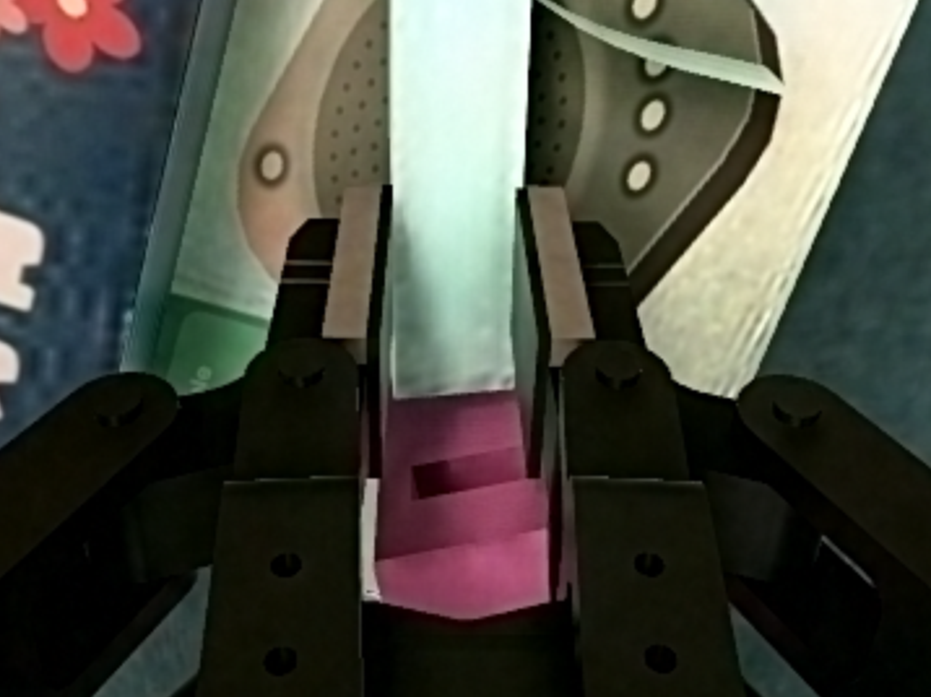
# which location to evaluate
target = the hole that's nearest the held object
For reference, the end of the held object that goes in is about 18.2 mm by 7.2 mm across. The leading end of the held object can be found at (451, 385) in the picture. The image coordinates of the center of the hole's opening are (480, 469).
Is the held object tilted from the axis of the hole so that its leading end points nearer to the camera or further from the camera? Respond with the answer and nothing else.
Further

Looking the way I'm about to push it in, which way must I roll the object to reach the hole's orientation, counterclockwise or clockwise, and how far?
Clockwise, 4.8°.

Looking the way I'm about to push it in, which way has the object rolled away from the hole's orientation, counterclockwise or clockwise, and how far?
Counterclockwise, 4.8°.

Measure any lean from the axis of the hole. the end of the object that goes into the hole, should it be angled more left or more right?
right

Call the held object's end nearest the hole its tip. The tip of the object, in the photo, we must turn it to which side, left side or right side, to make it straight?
right

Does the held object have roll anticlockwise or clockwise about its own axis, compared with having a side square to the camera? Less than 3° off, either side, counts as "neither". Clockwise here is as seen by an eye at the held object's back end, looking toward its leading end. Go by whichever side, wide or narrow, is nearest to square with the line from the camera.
Anticlockwise

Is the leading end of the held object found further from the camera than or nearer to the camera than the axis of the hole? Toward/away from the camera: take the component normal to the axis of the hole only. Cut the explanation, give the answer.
Further

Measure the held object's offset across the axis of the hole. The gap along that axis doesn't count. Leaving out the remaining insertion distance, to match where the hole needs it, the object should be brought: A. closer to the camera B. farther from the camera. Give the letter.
A

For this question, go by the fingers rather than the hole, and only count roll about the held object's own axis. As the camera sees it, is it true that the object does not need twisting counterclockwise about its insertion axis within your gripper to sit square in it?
Yes
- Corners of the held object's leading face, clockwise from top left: (390, 377), (506, 371), (514, 394), (393, 400)
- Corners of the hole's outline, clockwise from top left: (411, 466), (546, 440), (553, 473), (411, 501)
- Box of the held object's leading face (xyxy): [390, 371, 514, 400]
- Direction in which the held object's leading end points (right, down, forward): [-0.02, 0.94, 0.33]
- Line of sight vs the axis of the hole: 58.3°
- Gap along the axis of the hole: 5.9 mm
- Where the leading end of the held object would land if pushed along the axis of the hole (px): (459, 419)
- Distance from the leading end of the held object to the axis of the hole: 15.3 mm
